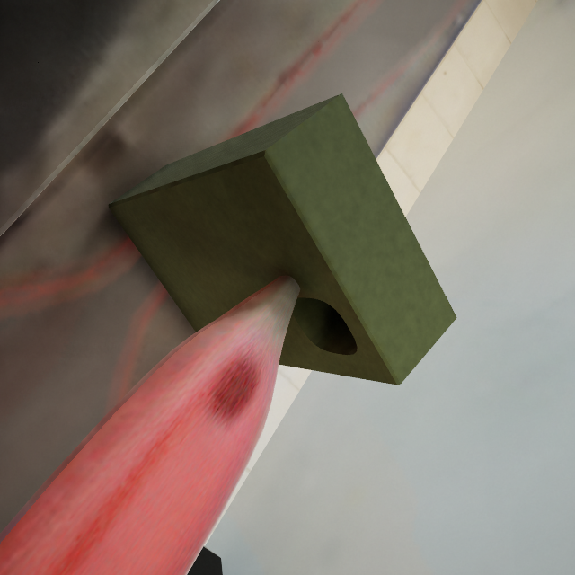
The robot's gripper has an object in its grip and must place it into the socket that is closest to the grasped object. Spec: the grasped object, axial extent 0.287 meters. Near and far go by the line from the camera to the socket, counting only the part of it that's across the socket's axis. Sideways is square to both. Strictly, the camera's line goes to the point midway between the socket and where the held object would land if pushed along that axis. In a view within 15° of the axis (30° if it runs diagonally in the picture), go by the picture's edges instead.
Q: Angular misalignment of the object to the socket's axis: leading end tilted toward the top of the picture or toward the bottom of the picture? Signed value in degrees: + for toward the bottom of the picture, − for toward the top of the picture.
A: -8
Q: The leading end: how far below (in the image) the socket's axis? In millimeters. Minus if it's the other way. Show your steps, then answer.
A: Leading end at (289,283), socket at (322,326)
Gap along the axis ≈ 0.5 mm
Pushed straight in, it lands at (290,282)
Its miss has a component of 54.0 px toward the top of the picture
Scale that way ≈ 5.55 px/mm
Offset = 54.0 / 5.55 = 9.7 mm
So: -9.7
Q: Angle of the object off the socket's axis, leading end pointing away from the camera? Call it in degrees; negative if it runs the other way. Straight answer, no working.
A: 6
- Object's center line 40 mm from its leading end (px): (144,467)
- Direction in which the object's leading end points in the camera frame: [0.51, -0.66, 0.55]
